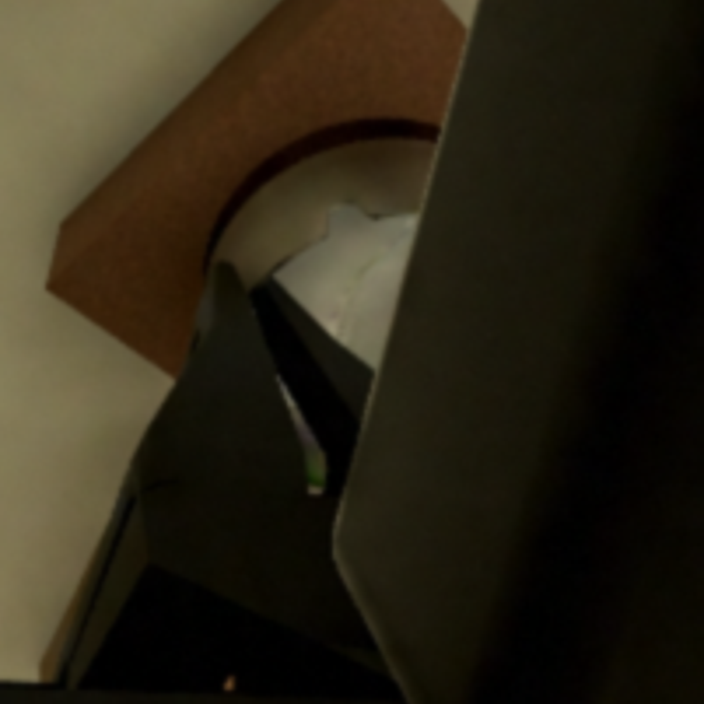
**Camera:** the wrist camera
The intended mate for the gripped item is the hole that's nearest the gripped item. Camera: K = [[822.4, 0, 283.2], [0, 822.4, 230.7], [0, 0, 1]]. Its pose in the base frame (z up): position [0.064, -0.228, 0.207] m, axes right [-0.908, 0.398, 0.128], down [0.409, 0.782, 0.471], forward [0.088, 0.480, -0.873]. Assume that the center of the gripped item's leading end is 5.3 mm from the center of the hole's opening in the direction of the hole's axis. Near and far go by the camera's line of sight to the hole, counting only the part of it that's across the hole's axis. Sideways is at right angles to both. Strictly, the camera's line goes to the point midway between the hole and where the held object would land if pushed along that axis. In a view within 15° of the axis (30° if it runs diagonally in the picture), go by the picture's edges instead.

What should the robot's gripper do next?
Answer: Swing the gripped item's back end 5° nearer to the camera, pivoting on its leading end. Move the gripped item 0.5 mm to the right. Then slide it straight in.
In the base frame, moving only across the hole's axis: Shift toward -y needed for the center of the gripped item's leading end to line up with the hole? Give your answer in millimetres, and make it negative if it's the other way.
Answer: -0.4
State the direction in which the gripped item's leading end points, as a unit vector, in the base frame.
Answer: [-0.02, -0.09, -1.00]
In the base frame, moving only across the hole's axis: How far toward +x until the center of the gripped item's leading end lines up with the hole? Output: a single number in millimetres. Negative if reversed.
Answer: -0.5
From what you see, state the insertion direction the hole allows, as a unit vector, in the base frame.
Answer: [0.00, 0.00, -1.00]
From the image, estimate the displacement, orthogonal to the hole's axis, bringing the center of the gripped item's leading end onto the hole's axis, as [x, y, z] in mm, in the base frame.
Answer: [-0.5, 0.4, 0.0]
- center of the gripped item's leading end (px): [370, 283]
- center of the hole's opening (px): [367, 273]
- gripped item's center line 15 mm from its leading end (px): [385, 322]
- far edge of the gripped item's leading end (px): [414, 389]
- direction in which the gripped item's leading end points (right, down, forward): [-0.14, -0.55, 0.83]
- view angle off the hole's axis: 34°
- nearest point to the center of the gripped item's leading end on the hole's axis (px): [372, 284]
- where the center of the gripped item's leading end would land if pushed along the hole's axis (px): [365, 272]
